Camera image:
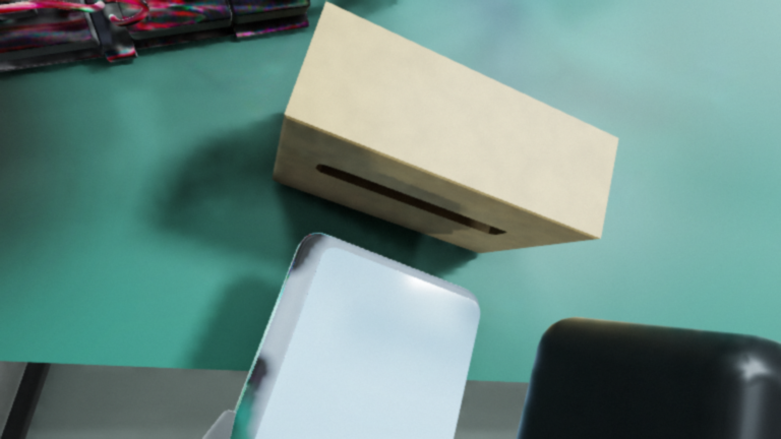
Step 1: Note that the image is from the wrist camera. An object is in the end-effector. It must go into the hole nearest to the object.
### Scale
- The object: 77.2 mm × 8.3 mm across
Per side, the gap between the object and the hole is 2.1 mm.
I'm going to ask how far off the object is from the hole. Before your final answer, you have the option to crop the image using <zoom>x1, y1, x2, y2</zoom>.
<zoom>230, 39, 630, 439</zoom>
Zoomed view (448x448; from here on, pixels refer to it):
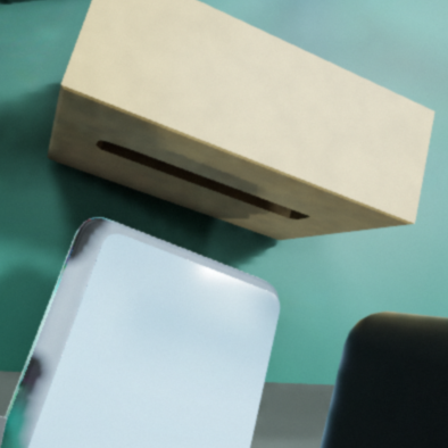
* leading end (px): (187, 251)
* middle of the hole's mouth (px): (205, 182)
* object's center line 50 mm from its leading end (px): (144, 396)
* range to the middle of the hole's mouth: 17.6 cm
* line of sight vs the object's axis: 75°
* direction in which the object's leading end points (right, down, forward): [0.28, -0.89, 0.35]
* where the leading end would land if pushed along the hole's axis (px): (205, 185)
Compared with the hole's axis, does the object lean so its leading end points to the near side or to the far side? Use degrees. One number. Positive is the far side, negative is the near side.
+8
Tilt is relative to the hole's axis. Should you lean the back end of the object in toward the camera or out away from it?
away
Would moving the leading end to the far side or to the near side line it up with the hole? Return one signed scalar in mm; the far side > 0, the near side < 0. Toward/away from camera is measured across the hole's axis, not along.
-4.1
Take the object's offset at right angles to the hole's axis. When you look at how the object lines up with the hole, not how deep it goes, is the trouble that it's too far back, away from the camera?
Yes
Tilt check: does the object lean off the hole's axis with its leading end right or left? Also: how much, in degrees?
right, 1°
